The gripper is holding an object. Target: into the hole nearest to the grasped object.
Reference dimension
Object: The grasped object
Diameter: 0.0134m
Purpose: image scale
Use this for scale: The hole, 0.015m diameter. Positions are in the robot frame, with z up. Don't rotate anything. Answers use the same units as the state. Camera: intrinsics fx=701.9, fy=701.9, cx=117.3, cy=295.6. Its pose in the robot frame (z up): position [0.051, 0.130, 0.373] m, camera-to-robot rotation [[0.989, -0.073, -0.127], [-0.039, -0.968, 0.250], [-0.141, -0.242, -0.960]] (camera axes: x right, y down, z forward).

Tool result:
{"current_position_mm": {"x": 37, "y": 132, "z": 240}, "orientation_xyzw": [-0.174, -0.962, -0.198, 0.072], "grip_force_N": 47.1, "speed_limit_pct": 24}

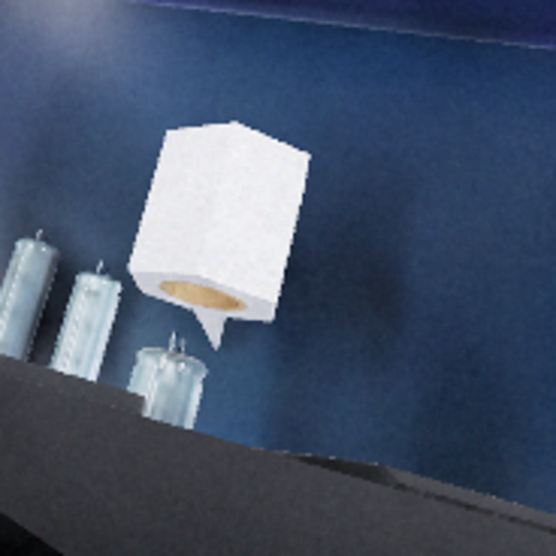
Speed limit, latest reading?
24%
